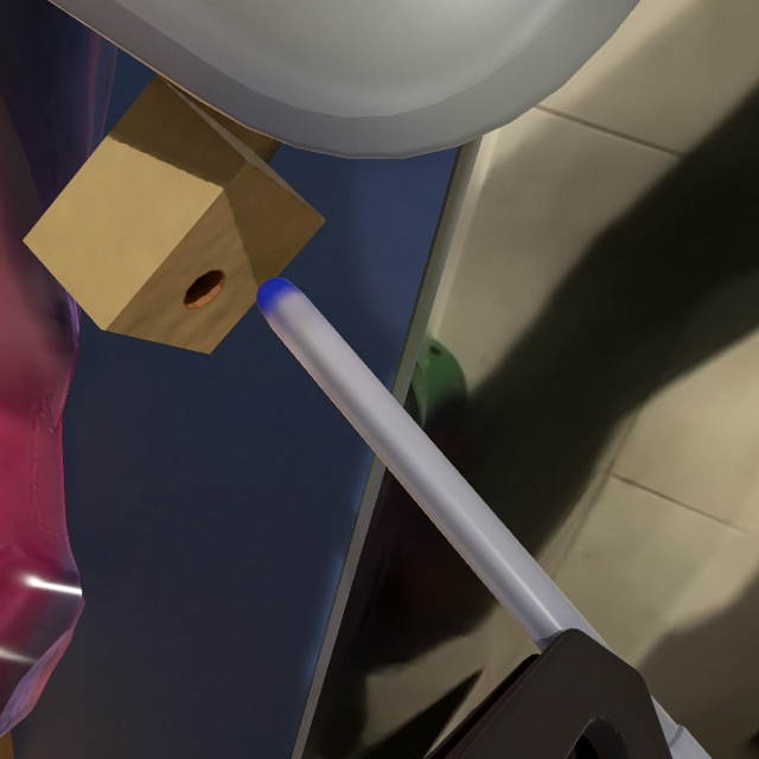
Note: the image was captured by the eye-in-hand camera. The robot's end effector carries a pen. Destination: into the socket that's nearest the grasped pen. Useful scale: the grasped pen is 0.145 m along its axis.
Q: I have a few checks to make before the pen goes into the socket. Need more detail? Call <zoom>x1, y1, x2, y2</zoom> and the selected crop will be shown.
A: <zoom>130, 190, 380, 440</zoom>
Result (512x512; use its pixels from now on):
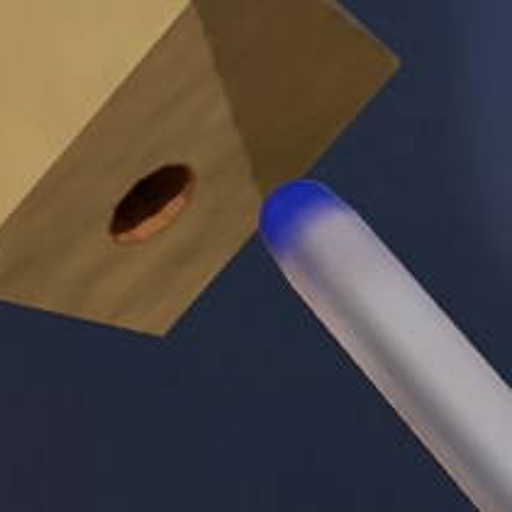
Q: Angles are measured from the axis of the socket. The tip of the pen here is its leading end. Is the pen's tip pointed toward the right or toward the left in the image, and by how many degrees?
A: Toward the right, 4.0°
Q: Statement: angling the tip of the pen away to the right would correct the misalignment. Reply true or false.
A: false
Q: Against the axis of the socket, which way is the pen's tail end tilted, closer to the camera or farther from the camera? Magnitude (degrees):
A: farther, 0.2 deg
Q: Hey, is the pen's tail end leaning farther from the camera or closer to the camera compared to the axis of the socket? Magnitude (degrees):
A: farther, 0.2 deg
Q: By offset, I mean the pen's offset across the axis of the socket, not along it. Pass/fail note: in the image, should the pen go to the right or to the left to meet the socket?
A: To the left
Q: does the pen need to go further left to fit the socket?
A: yes
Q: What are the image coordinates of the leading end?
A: x=283, y=200
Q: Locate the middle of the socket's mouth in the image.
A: x=152, y=204
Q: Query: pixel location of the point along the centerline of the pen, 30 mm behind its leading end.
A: x=484, y=437
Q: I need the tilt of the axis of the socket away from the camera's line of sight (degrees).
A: 61.2 deg
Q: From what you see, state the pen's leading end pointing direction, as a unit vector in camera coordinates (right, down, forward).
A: [-0.63, -0.73, 0.27]
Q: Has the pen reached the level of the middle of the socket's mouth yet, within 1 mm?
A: no
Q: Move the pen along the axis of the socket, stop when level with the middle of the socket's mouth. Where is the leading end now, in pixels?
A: x=222, y=139
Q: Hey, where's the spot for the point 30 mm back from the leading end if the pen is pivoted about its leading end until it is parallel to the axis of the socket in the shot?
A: x=502, y=421
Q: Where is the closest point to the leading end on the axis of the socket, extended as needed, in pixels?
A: x=213, y=266
